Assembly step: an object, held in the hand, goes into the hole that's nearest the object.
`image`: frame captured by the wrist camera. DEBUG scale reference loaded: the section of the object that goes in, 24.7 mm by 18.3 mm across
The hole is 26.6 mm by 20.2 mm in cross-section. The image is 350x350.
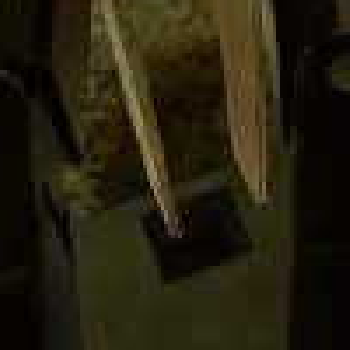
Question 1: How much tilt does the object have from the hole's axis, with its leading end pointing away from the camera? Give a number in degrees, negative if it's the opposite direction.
-1
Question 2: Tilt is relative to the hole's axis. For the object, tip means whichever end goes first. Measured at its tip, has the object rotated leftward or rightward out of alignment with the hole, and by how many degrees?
Rightward, 5°
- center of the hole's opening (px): [197, 232]
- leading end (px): [208, 193]
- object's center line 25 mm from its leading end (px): [202, 156]
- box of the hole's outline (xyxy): [140, 183, 255, 284]
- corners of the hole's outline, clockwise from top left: [140, 216], [228, 183], [255, 249], [164, 284]
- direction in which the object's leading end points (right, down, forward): [0.04, 0.52, 0.85]
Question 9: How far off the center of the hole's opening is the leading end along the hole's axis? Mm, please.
Can't tell exactly at this size: roughly 29 to 59 mm. A closer look would help.
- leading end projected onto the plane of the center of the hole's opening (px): [204, 234]
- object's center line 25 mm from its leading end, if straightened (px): [212, 158]
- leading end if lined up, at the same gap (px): [200, 191]
